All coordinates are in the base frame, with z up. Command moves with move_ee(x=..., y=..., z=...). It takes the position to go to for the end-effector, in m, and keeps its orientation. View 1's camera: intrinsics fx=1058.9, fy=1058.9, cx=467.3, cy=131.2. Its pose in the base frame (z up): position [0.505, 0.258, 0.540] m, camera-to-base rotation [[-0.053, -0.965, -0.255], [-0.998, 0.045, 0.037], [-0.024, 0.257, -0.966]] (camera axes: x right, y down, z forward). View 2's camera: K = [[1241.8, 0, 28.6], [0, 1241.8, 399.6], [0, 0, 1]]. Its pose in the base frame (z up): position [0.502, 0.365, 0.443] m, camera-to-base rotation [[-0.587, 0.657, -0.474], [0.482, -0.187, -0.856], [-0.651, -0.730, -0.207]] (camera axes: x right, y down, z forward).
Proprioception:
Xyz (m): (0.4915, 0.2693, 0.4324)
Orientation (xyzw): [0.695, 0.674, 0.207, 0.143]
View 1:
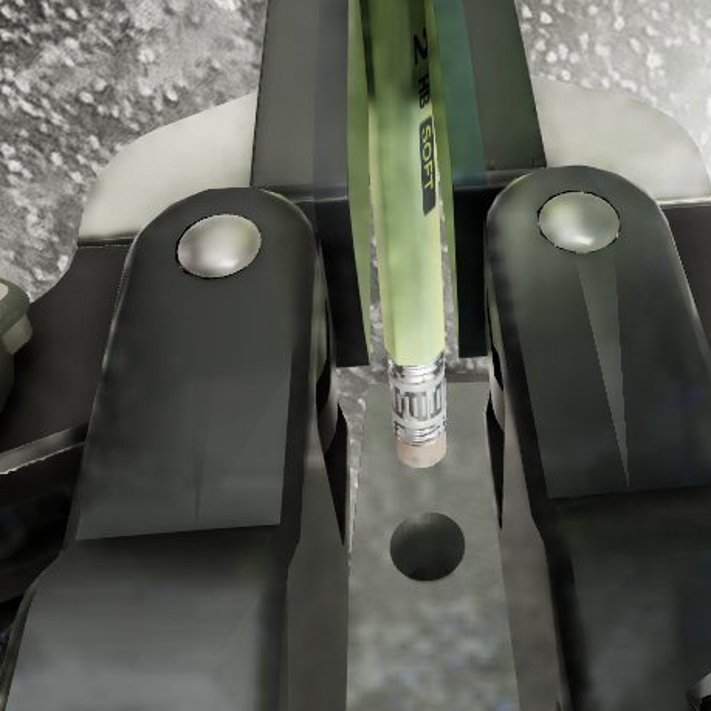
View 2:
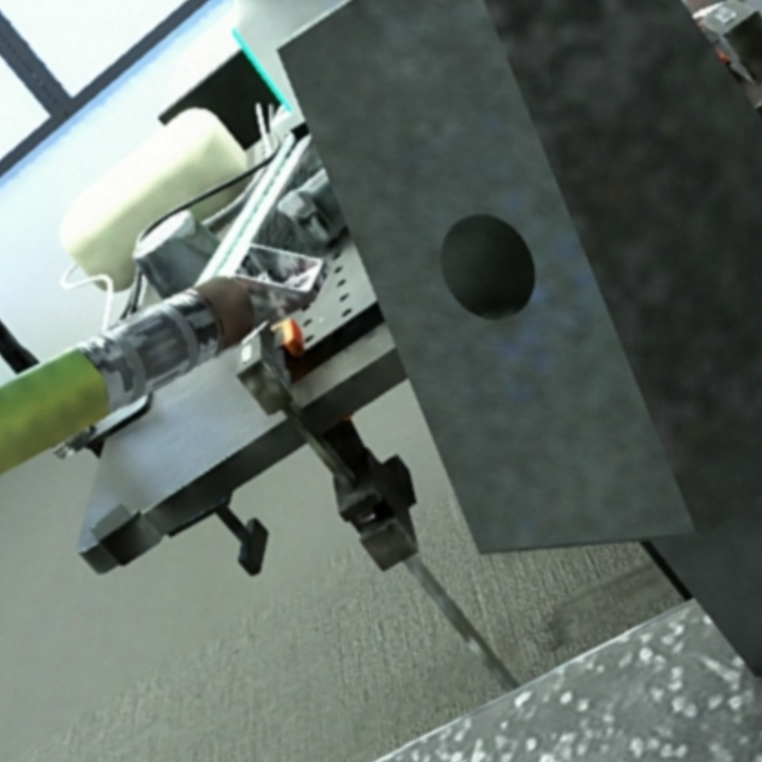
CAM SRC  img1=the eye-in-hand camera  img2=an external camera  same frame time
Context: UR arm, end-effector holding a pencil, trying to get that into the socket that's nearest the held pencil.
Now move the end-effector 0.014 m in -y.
move_ee(x=0.4915, y=0.2553, z=0.4324)
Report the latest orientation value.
[0.695, 0.674, 0.207, 0.143]
